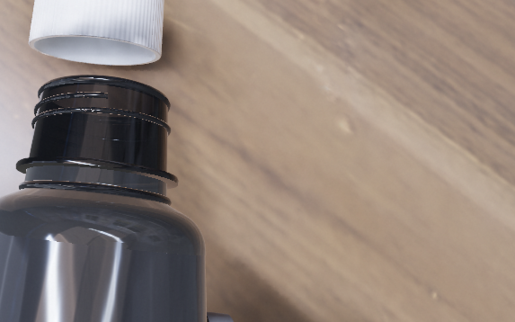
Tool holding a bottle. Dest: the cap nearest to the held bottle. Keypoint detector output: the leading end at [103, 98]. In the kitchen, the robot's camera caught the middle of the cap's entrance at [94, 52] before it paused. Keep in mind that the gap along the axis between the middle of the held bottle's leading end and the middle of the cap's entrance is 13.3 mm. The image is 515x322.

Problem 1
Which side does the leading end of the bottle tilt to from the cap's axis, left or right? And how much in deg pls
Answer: Right, 0.4°
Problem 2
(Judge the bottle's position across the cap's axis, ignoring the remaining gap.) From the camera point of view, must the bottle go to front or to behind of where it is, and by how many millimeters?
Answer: To behind, 8 mm
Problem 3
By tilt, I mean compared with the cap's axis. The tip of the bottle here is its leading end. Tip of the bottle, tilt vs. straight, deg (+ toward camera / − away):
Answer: -13.9°
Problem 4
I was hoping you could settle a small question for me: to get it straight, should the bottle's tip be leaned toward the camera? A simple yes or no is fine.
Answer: Yes
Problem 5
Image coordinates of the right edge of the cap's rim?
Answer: [155, 58]
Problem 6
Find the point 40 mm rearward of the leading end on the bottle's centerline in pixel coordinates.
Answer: [85, 290]
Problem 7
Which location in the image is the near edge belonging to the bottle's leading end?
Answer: [107, 73]
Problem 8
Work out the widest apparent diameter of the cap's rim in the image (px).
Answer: 122 px
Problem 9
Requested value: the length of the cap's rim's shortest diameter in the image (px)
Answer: 26 px
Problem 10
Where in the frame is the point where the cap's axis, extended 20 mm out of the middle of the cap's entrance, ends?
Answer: [87, 125]
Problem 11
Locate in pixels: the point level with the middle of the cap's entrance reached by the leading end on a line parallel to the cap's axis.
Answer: [108, 46]
